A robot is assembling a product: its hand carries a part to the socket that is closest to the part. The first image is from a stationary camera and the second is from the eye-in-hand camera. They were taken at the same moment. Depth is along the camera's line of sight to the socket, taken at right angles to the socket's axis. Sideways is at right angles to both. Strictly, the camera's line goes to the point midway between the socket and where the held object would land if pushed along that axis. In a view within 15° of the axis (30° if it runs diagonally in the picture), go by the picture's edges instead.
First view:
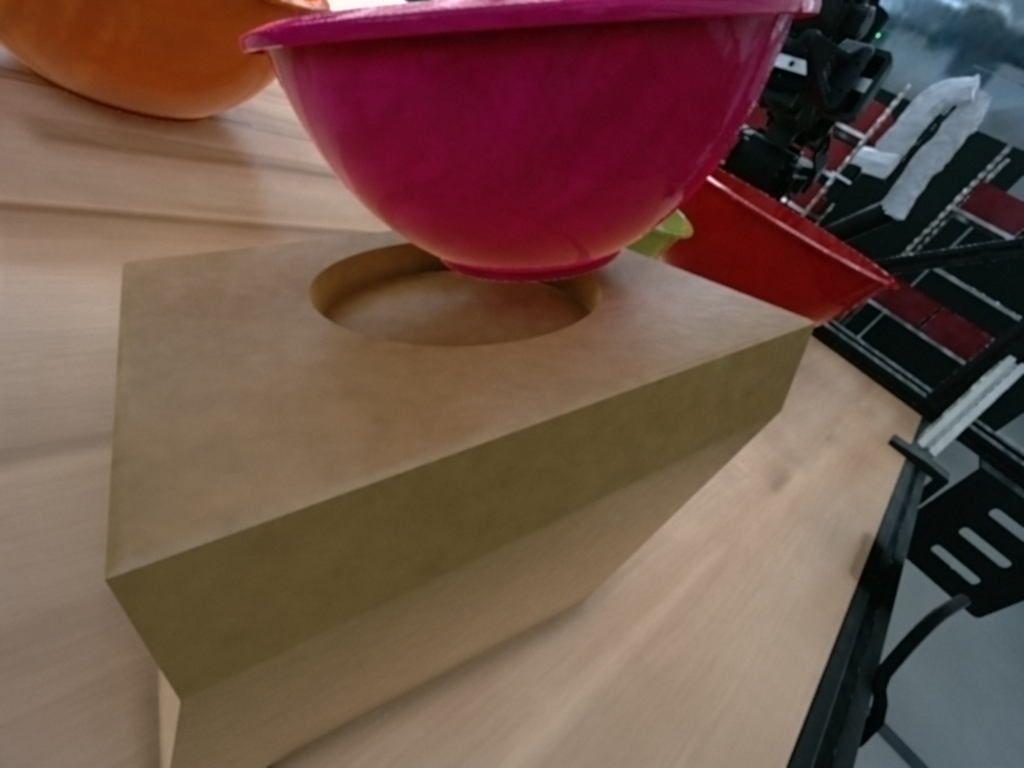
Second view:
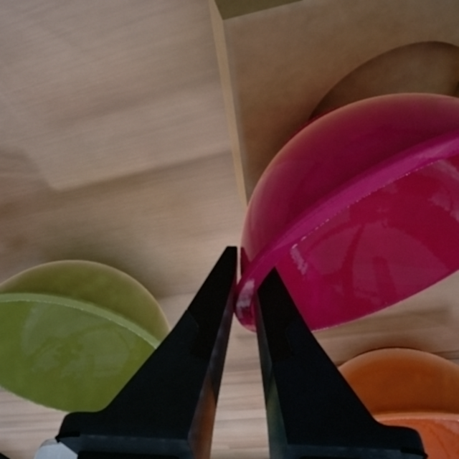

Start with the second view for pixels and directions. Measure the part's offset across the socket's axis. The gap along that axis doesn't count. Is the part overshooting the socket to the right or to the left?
left
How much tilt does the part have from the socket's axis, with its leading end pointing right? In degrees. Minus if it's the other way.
-4
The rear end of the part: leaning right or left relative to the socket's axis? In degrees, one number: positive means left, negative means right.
-4
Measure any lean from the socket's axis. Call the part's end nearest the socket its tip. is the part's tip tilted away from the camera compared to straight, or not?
no
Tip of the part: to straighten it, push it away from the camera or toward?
Away
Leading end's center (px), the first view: (530, 247)
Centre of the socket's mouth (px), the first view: (459, 280)
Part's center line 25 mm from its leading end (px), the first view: (526, 149)
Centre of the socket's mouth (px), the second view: (385, 124)
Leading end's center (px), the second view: (329, 154)
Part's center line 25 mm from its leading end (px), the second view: (359, 200)
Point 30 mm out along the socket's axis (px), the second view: (421, 179)
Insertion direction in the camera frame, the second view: [-0.23, -0.81, 0.54]
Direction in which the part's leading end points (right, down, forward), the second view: [-0.32, -0.79, 0.52]
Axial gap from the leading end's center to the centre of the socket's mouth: 4.0 mm
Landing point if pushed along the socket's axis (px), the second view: (326, 147)
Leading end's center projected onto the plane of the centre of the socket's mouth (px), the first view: (529, 261)
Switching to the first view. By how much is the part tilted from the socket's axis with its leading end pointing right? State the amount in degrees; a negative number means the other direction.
+5
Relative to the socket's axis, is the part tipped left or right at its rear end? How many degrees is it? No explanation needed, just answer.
5 deg left
